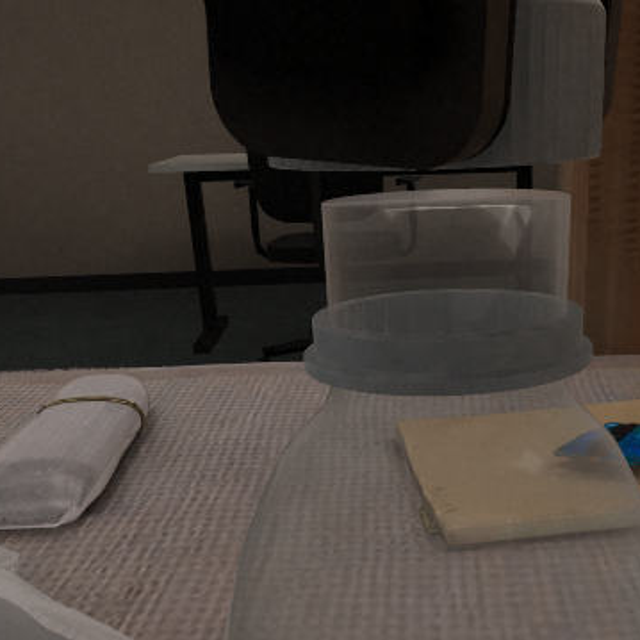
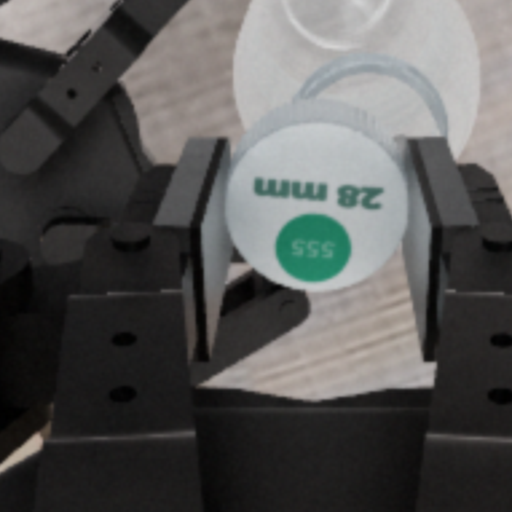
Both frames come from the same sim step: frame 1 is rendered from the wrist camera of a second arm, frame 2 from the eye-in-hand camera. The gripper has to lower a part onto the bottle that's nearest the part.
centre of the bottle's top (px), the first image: [446, 197]
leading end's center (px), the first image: [435, 160]
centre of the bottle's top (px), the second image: [371, 160]
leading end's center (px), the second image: [317, 182]
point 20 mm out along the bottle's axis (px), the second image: [378, 198]
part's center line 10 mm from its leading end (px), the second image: [317, 201]
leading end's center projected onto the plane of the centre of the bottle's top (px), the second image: [317, 174]
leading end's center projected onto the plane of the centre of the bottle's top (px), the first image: [436, 207]

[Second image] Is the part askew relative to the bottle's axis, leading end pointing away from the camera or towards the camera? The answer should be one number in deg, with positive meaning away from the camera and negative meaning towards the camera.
0

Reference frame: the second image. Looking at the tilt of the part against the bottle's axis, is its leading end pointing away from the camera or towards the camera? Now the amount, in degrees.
0 deg

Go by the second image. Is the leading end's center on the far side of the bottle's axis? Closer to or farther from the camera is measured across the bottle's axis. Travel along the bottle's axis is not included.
yes

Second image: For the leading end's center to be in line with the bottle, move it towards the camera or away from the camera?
towards

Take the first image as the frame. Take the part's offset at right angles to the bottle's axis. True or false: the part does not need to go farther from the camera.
False

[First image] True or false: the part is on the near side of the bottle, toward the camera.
True
